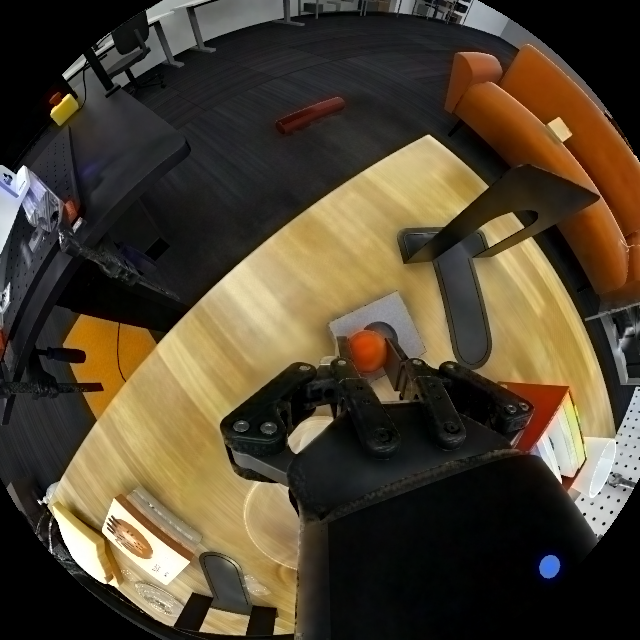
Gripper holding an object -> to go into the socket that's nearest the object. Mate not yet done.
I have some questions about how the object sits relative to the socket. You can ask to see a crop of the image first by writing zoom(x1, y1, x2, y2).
zoom(280, 280, 410, 410)
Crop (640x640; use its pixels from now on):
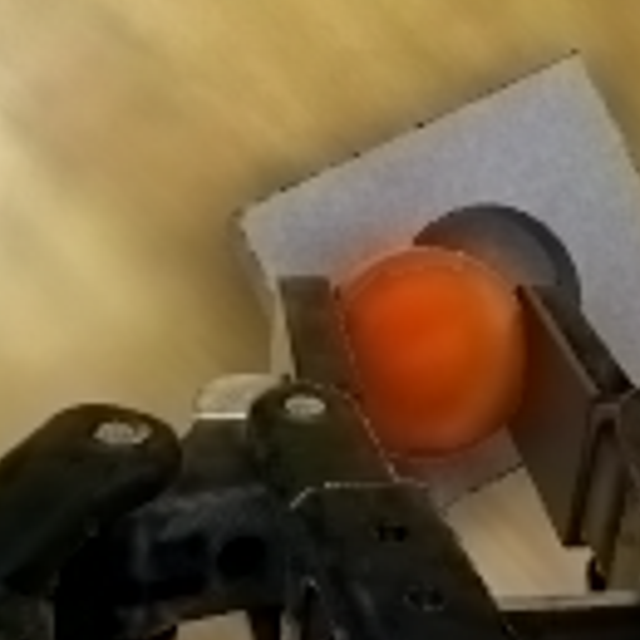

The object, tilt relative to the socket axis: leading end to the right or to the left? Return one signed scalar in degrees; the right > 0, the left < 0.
-1
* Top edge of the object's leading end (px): (414, 247)
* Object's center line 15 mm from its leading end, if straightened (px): (437, 346)
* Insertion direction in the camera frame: [-0.03, 0.15, 0.99]
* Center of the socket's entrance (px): (490, 300)
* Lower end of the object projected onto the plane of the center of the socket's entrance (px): (394, 351)

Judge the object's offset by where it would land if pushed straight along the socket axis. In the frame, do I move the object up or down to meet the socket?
up

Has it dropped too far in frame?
Yes
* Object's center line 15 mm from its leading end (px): (438, 359)
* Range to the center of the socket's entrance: 19.4 cm
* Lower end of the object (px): (413, 349)

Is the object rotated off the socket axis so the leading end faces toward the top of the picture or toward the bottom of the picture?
Up

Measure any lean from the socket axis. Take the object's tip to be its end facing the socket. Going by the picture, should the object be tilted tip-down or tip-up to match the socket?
tip-down
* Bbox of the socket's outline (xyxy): [394, 203, 581, 399]
